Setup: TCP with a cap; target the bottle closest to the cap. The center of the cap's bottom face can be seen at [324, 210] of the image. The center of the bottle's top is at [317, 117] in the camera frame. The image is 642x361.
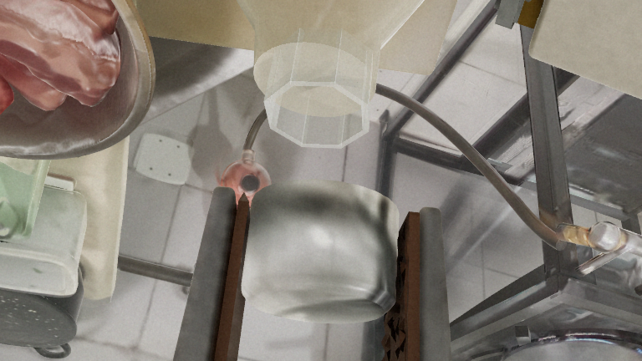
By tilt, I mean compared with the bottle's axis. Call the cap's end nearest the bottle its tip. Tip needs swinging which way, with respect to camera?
Away from the camera.
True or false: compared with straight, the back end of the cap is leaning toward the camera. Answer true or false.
false
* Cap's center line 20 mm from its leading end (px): [316, 307]
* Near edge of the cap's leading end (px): [330, 179]
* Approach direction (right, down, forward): [0.10, -0.82, 0.56]
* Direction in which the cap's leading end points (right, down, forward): [0.09, -0.90, 0.42]
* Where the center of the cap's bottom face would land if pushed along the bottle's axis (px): [335, 119]
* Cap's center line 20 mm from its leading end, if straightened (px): [314, 301]
